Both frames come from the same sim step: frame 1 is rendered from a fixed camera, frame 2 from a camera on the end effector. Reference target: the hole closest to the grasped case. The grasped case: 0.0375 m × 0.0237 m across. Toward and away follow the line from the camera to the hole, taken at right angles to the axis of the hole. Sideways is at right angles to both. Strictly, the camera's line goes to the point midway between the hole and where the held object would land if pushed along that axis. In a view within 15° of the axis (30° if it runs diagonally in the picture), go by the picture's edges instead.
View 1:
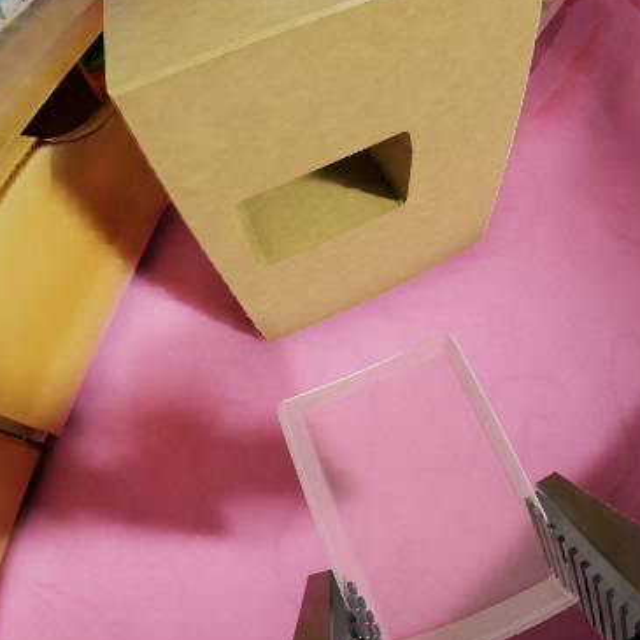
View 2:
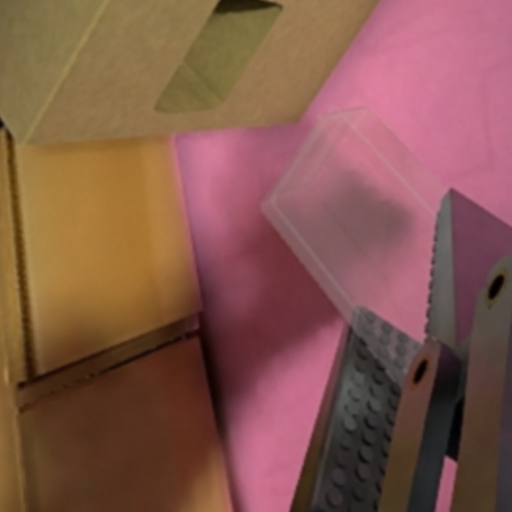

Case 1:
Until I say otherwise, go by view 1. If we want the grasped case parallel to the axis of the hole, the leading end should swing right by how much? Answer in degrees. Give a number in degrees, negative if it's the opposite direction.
-3.0
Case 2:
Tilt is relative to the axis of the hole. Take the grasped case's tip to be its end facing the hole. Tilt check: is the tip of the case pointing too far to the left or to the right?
right
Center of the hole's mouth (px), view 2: (221, 56)
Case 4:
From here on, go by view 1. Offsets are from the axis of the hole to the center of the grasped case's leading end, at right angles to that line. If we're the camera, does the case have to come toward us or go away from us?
toward us
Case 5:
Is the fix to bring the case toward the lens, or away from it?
Toward the lens, 13.8 mm.
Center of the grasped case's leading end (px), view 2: (311, 151)
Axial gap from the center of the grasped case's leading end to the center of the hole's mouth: 33.8 mm
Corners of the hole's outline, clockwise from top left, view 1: (225, 207), (413, 126), (409, 202), (257, 270)
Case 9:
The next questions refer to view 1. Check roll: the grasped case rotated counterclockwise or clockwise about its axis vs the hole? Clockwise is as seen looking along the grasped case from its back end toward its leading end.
Counterclockwise
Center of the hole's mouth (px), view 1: (330, 206)
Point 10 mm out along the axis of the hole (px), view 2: (241, 77)
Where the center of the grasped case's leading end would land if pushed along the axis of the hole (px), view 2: (241, 78)
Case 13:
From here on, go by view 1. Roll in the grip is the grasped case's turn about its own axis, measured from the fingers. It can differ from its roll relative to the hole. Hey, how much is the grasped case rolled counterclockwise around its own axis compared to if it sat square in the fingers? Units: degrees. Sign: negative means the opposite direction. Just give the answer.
1.3
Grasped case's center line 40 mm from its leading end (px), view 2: (406, 260)
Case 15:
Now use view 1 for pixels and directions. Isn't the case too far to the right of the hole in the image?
No
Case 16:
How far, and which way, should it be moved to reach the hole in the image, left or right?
9.7 mm right
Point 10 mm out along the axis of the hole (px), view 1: (350, 241)
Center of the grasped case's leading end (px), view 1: (367, 374)
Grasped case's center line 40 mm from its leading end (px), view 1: (440, 542)
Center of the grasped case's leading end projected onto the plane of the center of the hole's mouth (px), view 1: (307, 252)
